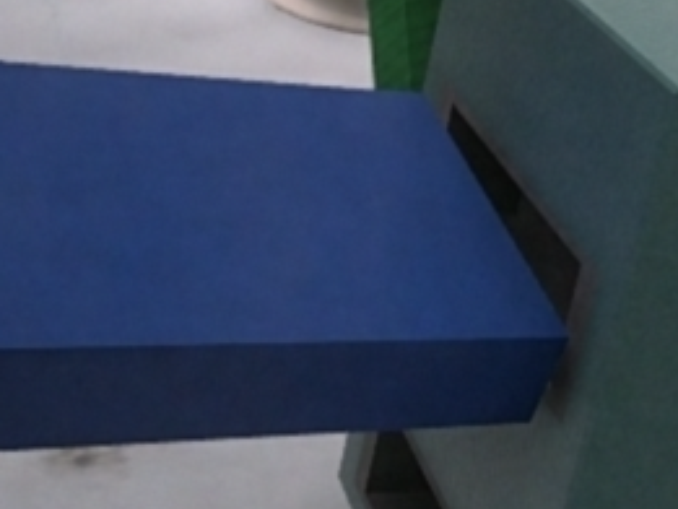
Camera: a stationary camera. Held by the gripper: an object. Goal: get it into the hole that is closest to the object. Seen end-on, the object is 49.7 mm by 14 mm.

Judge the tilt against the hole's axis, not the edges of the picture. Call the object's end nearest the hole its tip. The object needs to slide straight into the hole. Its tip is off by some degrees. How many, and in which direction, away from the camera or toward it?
8 degrees, away from the camera.

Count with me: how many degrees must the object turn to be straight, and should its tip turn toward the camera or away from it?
8 degrees, toward the camera.

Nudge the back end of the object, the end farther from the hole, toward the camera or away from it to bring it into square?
Away from it

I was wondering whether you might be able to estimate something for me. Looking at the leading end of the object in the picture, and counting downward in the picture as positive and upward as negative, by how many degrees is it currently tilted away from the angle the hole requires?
-2°

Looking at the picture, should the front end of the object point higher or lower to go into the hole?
lower

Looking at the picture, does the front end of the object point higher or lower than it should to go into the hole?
higher

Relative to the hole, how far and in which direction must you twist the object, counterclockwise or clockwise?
Twist it 13° counterclockwise.

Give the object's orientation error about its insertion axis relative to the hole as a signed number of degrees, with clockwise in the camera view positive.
13°

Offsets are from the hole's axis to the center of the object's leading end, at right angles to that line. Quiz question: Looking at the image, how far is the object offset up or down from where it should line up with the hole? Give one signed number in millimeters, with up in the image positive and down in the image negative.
-2.0 mm

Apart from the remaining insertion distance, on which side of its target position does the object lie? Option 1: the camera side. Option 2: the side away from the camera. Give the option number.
1

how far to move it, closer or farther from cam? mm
farther, 6.1 mm
